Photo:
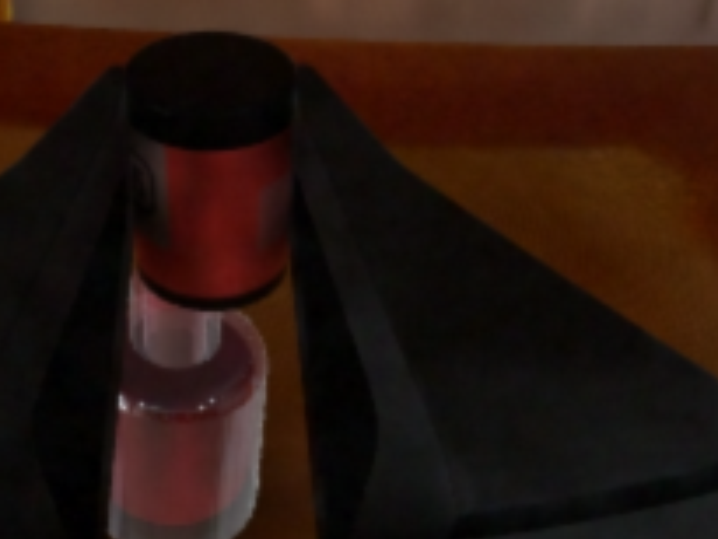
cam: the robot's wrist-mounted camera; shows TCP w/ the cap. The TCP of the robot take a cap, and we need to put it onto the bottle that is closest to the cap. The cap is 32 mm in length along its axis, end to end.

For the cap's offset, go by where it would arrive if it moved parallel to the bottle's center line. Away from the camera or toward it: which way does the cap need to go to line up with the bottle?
toward

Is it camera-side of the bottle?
No.

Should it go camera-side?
Yes.

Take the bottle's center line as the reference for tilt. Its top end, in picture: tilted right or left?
left

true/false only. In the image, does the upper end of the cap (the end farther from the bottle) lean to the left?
true

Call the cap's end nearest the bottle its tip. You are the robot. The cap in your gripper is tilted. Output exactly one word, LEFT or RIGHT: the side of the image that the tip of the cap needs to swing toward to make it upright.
LEFT

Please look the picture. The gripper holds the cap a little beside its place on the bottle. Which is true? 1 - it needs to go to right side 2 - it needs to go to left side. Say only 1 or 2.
2

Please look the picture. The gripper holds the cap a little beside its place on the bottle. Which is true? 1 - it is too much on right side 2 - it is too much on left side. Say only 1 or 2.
1
